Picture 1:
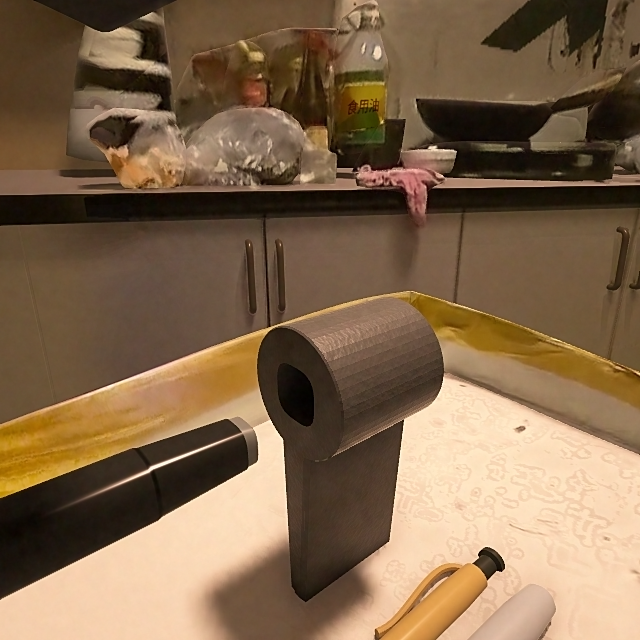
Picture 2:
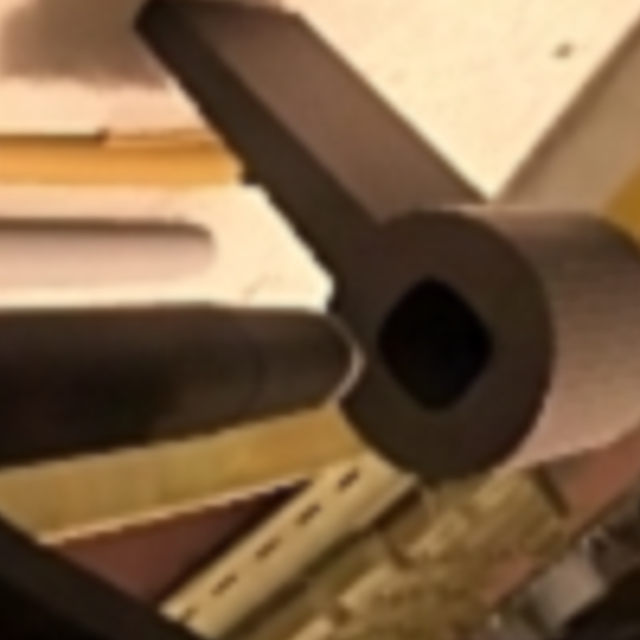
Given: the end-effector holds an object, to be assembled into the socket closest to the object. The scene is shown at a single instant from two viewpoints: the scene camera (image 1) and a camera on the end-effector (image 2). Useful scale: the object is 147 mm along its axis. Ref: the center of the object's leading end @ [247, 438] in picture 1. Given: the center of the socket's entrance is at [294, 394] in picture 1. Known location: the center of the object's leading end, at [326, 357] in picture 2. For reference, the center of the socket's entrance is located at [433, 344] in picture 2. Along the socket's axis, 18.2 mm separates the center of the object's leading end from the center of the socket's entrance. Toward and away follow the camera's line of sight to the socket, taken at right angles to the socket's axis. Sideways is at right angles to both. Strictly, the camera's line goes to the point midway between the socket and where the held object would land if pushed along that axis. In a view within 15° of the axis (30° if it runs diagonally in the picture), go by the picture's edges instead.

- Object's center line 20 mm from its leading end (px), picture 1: [170, 472]
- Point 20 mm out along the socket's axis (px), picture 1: [231, 419]
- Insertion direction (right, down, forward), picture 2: [0.58, 0.07, 0.81]
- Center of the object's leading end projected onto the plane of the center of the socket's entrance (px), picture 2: [397, 347]
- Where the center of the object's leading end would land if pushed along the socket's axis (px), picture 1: [305, 413]
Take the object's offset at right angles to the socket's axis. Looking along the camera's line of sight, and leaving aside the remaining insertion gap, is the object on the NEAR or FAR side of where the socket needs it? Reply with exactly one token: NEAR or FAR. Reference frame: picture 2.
FAR
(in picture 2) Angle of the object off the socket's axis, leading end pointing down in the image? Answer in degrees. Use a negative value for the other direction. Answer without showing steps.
1
